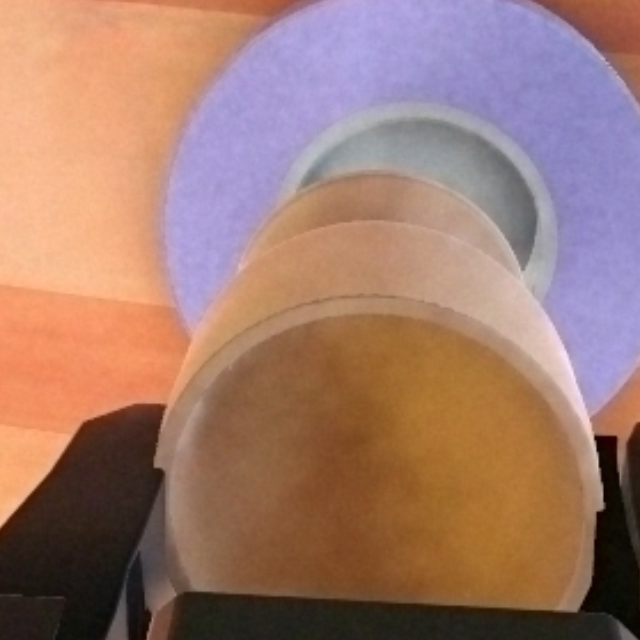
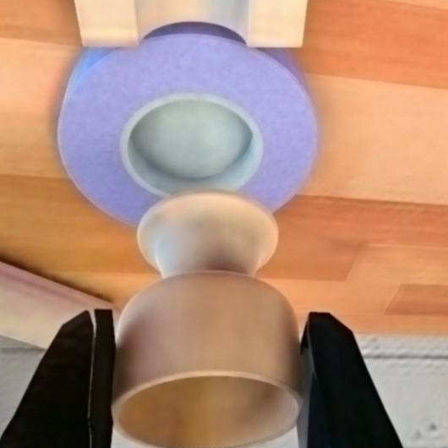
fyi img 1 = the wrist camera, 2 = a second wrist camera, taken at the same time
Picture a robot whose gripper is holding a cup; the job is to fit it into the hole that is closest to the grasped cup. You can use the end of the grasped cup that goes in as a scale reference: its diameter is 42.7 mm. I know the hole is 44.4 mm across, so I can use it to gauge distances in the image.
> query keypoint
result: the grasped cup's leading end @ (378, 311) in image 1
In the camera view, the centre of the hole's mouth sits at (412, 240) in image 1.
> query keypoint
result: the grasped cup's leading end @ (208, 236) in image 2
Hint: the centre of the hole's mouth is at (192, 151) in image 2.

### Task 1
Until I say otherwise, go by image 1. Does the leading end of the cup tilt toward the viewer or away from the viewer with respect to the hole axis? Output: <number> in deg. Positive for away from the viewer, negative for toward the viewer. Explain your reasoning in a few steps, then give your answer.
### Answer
If it were straight, the cup would be seen about 23° from end-on
It's seen about 21° from end-on
Its tail end leans 23 - 21 = 2° toward the viewer, so its leading end points away from the viewer
Answer: 2
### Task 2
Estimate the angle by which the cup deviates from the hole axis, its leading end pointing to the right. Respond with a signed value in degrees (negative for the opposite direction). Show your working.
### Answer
Leading end at (378, 311)
50 mm back along its center line: (374, 485)
If it were straight, that would be at (361, 495)
The difference has a component of 11.9 px to the right
At about 9.5 px/mm, that's 11.9 / 9.5 = 1.3 mm
Its tail end leans asin(1.3 / 50) = 1° that way, so its leading end points to the left
Answer: -1
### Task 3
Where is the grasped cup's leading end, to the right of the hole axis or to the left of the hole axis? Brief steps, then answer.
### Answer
Leading end at (378, 311), hole at (412, 240)
Gap along the axis ≈ 37.5 mm
Pushed straight in, it lands at (386, 227)
Its miss has a component of 27.5 px to the left
Scale that way ≈ 5.74 px/mm
Offset = 27.5 / 5.74 = 4.8 mm
Answer: Left
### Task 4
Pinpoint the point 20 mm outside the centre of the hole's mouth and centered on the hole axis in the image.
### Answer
(411, 282)
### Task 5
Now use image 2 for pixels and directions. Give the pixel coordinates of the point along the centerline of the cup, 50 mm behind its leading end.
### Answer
(209, 395)
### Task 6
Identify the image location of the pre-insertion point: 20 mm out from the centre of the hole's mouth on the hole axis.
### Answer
(193, 191)
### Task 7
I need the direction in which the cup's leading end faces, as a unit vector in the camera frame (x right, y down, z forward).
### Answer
[-0.07, -0.71, 0.70]
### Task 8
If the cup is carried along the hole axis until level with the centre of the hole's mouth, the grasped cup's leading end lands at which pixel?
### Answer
(205, 156)
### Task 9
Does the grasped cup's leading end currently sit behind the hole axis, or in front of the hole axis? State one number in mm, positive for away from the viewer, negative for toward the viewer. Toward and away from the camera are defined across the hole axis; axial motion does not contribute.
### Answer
2.3
